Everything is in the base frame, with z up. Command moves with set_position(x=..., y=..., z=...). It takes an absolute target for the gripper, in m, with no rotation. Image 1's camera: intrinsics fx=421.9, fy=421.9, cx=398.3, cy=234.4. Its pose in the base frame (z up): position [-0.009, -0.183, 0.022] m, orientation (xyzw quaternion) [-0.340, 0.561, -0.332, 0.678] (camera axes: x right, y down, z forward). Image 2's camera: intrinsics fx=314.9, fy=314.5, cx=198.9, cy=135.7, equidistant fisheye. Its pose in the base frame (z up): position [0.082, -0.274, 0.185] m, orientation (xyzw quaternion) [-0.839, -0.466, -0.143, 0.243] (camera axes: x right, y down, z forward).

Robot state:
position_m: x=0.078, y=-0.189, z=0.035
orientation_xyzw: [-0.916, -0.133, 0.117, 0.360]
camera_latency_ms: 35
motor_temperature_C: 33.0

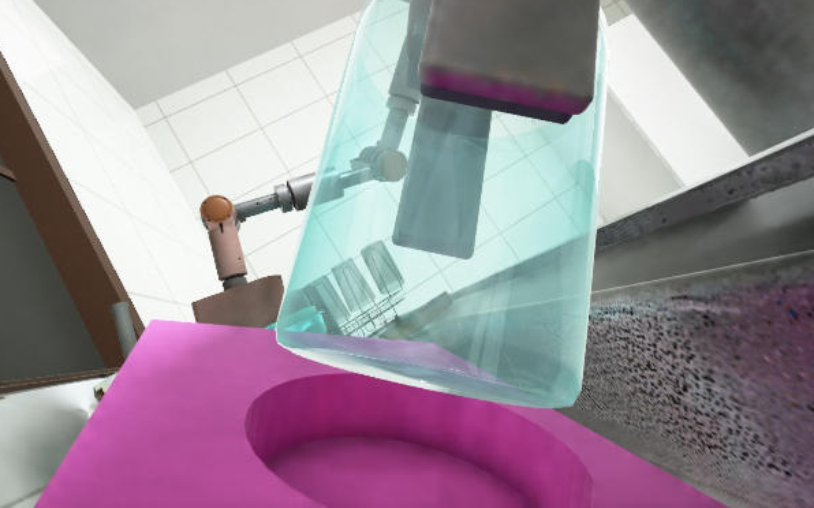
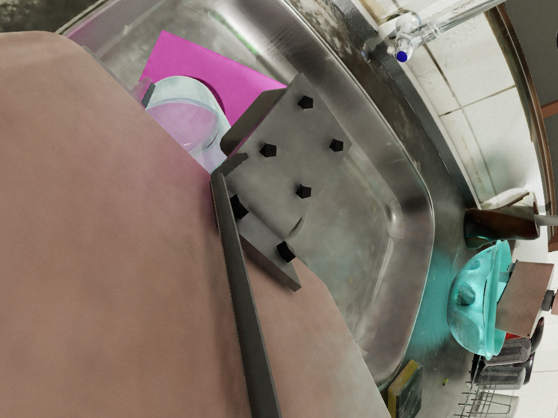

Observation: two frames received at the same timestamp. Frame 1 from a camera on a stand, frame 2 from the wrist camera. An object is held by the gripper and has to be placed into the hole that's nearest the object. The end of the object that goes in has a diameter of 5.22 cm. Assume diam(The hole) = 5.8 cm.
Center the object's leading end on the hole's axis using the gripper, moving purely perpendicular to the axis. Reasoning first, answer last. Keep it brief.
Now at x=0.078, y=-0.189, z=0.035
Move by x=0.003, y=-0.001, z=-0.001
x: 0.078 + 0.003 = 0.081
y: -0.189 - 0.001 = -0.190
z: 0.035 - 0.001 = 0.034
Final answer: set_position(x=0.081, y=-0.190, z=0.034)

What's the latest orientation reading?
[-0.916, -0.133, 0.117, 0.360]
